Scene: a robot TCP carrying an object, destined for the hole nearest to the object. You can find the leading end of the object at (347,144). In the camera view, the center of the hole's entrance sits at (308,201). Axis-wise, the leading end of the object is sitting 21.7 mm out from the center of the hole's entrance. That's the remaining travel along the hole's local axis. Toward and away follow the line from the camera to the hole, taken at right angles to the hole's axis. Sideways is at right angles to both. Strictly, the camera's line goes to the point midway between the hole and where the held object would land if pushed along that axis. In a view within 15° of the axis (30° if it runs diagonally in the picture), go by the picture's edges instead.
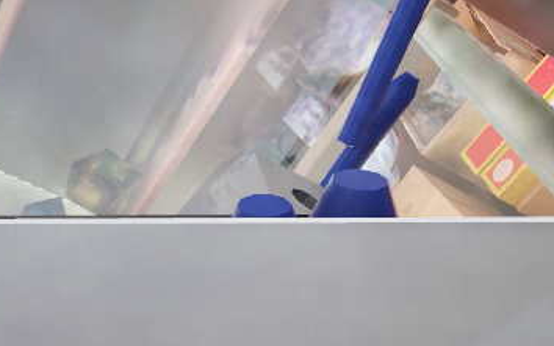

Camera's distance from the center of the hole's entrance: 23.5 cm
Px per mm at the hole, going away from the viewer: 0.9
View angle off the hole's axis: 73°
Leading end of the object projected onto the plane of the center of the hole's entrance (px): (309,197)

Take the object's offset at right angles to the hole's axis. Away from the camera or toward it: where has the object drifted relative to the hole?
Away from it

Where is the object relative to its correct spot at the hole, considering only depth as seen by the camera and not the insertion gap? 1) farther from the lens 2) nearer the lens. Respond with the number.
1

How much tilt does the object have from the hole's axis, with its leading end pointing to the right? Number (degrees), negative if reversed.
11

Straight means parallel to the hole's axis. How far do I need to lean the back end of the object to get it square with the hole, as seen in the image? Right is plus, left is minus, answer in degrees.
11°

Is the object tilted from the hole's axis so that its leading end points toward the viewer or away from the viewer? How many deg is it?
Toward, 14°

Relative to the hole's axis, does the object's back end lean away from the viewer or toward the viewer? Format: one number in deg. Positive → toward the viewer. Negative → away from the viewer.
-14
